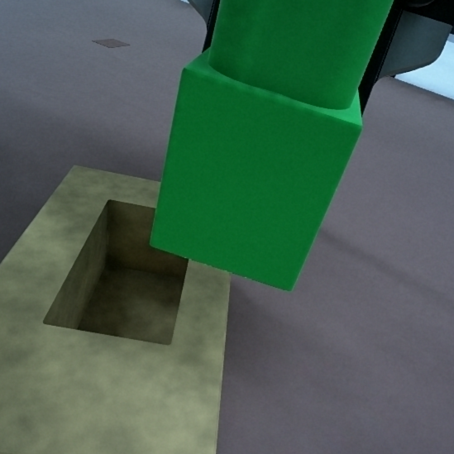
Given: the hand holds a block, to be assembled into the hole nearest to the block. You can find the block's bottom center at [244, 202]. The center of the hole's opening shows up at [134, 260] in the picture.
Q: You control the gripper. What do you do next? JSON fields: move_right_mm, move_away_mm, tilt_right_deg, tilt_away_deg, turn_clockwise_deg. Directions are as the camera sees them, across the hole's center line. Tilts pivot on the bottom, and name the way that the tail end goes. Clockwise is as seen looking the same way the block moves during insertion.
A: {"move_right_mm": -27.9, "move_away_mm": 6.7, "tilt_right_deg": -4, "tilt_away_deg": 0, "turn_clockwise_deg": -8}
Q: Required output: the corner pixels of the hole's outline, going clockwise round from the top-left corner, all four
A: [108, 199], [197, 216], [170, 345], [41, 323]
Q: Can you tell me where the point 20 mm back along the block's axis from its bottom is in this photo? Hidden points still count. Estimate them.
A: [267, 131]
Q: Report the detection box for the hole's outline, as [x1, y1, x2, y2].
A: [41, 199, 197, 345]
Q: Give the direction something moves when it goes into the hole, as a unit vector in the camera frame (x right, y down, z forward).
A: [-0.19, 0.78, 0.59]
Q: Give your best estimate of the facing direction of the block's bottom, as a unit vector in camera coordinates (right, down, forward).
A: [-0.25, 0.78, 0.58]
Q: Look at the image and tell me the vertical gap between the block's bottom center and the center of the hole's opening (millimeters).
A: 29
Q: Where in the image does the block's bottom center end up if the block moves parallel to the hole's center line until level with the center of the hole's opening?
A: [224, 288]
